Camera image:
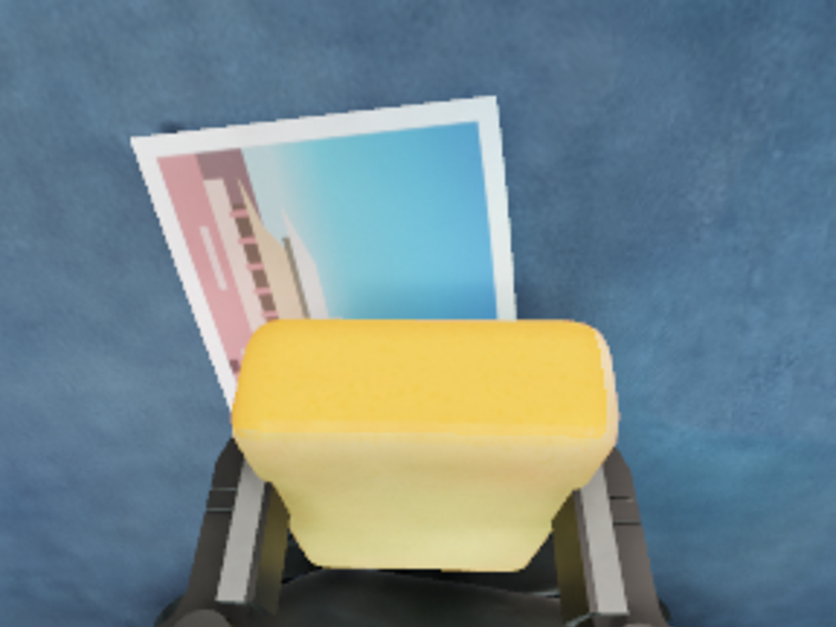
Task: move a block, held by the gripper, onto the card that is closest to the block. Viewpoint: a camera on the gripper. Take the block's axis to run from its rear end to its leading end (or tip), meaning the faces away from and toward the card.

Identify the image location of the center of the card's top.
(359, 342)

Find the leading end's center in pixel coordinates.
(420, 419)

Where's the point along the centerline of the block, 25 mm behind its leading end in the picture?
(419, 518)

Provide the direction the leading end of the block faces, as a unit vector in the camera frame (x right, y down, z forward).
[0.02, -0.79, 0.61]

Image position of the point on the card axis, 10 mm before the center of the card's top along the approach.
(355, 364)

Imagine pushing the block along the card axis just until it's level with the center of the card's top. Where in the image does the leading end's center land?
(421, 355)

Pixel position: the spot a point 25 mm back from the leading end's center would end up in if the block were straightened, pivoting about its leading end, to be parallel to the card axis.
(419, 500)

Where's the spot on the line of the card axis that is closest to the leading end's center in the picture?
(348, 405)

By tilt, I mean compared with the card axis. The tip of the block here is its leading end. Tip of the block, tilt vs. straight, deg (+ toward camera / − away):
20.7°

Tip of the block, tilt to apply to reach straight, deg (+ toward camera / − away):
-20.7°

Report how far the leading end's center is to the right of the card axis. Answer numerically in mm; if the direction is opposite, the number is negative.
19.4

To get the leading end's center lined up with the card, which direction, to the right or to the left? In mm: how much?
left, 19.4 mm

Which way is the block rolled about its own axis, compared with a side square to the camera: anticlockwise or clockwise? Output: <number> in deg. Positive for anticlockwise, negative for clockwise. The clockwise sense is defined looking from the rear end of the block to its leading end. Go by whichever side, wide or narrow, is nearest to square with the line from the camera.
-0.8

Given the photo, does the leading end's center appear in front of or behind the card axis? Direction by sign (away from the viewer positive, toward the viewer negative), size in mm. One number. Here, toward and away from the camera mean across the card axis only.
2.9

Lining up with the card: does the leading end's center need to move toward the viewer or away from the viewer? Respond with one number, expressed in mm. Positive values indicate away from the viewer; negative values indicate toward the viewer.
-2.9

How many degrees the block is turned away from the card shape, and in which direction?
7.5° clockwise

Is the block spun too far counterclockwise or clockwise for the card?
Clockwise

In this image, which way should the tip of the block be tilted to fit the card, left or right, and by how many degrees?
Right, 2.2 degrees

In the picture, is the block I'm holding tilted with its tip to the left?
Yes
